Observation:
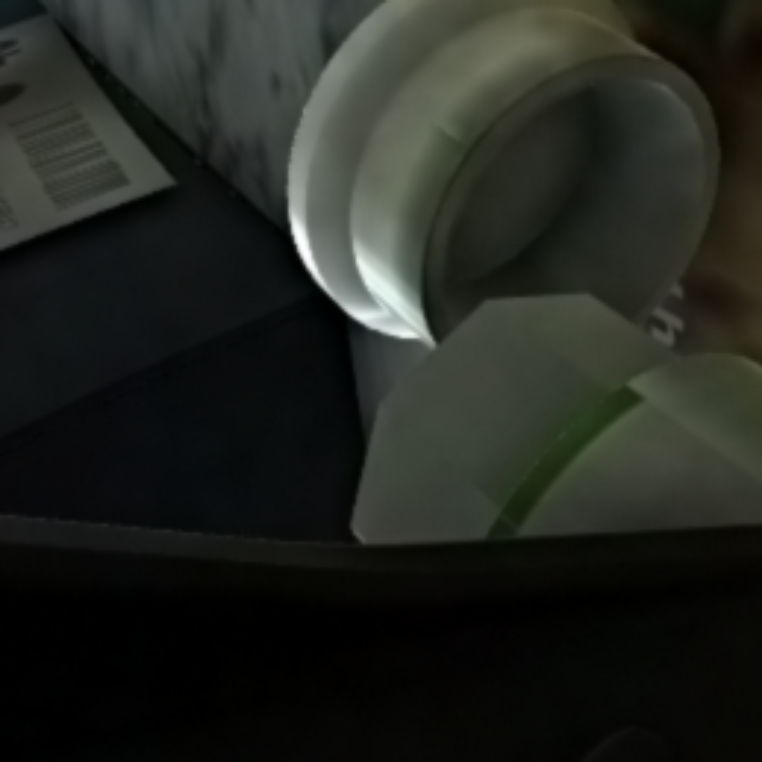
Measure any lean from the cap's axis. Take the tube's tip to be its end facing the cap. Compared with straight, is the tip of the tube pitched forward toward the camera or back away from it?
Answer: The tip is pitched forward toward the camera.
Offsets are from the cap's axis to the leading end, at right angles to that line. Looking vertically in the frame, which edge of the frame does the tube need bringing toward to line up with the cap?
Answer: The top edge
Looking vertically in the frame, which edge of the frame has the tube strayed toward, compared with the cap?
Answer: The bottom edge
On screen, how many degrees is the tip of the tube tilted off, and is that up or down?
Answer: 2°, down
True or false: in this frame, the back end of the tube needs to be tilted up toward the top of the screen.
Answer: False
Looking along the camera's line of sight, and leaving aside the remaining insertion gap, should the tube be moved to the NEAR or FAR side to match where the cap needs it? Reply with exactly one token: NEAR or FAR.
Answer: FAR
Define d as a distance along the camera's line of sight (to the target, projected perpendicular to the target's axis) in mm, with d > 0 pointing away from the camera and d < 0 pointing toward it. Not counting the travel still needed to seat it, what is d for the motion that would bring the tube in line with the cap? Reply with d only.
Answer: 6
